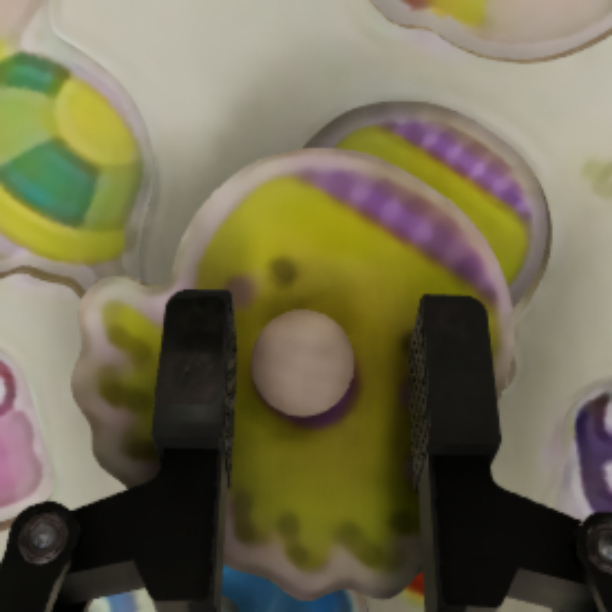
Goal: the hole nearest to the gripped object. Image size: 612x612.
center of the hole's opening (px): [383, 272]
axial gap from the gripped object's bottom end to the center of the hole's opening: 4.0 cm
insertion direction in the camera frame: [0.02, -0.23, 0.97]

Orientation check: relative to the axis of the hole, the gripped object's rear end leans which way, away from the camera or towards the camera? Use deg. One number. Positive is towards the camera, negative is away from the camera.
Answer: 21

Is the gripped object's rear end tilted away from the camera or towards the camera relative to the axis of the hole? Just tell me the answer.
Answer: towards

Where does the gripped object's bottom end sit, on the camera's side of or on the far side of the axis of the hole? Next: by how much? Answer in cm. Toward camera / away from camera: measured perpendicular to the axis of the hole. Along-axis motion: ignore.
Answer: 0.4 cm to the camera's side

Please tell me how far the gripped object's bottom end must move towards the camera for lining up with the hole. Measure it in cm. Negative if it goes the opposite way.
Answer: -0.4
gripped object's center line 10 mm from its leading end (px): [300, 385]

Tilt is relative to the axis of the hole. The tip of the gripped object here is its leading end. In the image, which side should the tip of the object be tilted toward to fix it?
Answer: Right

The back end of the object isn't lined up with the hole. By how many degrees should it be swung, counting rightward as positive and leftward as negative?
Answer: -2°
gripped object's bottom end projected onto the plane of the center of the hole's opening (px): [303, 256]
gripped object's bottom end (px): [300, 373]
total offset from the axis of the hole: 1.4 cm
